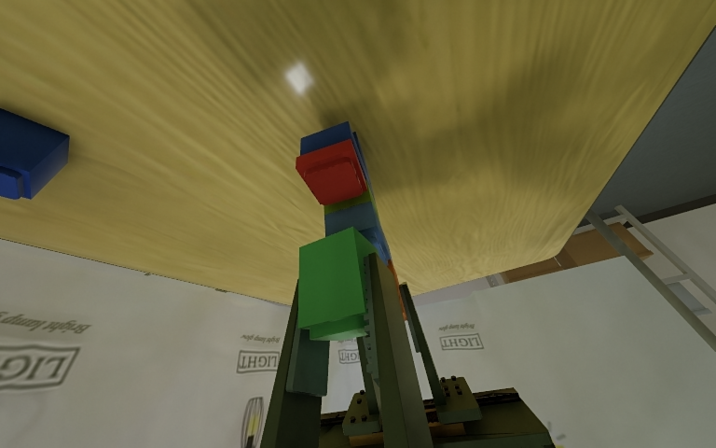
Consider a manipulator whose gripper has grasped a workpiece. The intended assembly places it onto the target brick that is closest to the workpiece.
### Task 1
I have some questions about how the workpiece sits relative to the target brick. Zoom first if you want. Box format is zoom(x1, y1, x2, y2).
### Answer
zoom(210, 110, 450, 350)
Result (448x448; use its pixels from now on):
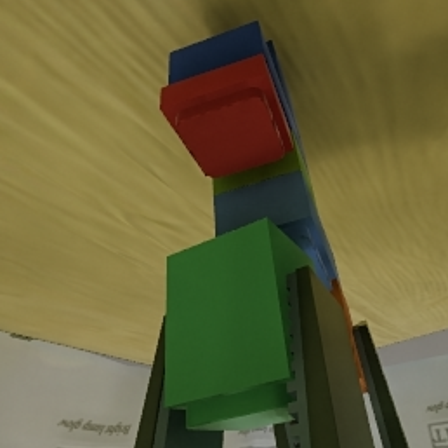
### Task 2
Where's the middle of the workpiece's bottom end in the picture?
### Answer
[244, 258]
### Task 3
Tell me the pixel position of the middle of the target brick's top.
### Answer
[233, 142]
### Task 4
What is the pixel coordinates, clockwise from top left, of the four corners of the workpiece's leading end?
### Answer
[166, 256], [266, 216], [313, 260], [227, 289]
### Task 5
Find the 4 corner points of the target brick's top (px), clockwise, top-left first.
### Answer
[170, 124], [262, 94], [287, 158], [210, 181]
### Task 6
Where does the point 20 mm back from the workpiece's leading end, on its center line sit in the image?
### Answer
[251, 324]
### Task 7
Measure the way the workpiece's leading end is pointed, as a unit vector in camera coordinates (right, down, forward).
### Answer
[-0.13, -0.83, 0.54]
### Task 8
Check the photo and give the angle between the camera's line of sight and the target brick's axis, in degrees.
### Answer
45
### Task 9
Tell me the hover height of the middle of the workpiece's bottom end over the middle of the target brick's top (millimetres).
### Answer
29.5
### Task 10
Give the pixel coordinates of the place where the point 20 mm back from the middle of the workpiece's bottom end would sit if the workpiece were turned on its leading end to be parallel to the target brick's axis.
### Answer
[250, 323]
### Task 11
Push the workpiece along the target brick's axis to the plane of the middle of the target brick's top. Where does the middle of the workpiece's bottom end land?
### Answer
[237, 182]
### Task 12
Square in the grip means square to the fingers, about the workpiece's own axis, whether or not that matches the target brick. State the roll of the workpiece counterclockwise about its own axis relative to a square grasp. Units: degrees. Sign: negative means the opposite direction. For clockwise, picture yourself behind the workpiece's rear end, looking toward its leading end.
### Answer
0
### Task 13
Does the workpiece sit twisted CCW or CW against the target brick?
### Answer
It sits twisted 11° CCW.
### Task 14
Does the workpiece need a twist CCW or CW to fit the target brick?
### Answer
It needs an 11° twist CW.
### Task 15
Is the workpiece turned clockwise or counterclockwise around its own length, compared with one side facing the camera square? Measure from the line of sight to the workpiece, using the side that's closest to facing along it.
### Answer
Counterclockwise
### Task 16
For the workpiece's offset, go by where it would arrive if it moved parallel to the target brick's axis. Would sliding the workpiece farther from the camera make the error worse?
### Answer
Yes
